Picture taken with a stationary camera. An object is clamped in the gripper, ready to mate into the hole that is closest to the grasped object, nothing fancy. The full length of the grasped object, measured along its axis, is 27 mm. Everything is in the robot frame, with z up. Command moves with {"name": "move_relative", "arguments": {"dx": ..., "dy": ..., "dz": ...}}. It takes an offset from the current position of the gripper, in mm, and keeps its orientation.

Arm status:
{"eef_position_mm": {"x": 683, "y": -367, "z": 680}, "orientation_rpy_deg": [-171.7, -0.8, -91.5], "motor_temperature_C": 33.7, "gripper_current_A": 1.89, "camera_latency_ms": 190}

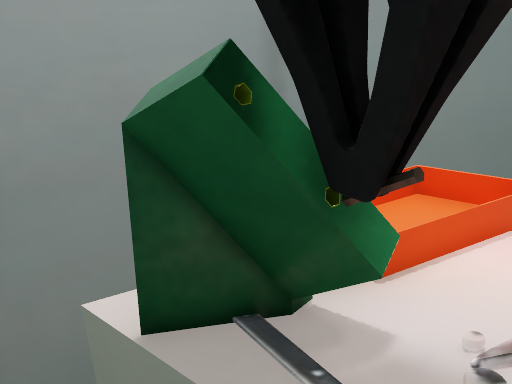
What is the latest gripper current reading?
1.89 A
